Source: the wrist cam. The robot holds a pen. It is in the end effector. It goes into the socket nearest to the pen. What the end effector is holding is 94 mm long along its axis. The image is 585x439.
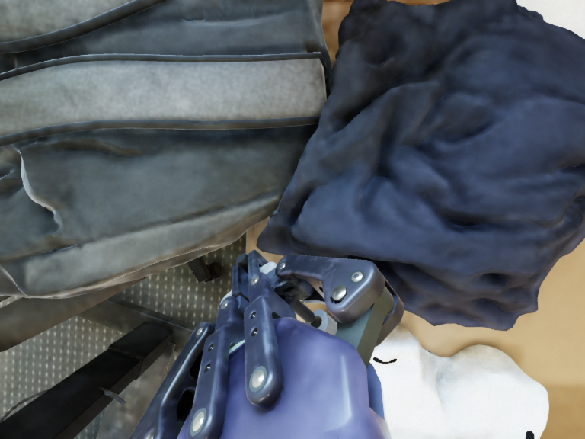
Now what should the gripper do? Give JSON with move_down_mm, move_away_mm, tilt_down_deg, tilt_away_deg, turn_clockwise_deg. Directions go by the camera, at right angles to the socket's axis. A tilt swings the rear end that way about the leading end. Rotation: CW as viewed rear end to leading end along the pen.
{"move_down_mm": -0.4, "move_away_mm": -2.6, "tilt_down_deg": -1, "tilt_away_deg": 1, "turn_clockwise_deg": 0}
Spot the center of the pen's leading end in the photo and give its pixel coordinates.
(311, 318)
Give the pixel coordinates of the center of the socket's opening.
(316, 322)
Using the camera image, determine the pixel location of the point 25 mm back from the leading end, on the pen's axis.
(295, 305)
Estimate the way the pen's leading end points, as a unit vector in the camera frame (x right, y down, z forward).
[0.58, 0.67, 0.47]
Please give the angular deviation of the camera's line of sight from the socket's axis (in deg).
42
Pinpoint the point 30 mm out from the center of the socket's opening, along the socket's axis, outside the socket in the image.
(297, 305)
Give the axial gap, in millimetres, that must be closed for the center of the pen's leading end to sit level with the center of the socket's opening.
5 mm
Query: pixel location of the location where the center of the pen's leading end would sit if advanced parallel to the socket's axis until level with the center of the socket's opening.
(314, 321)
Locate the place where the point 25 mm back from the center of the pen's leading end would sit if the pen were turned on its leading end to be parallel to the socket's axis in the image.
(295, 304)
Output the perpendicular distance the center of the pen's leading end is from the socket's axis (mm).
3
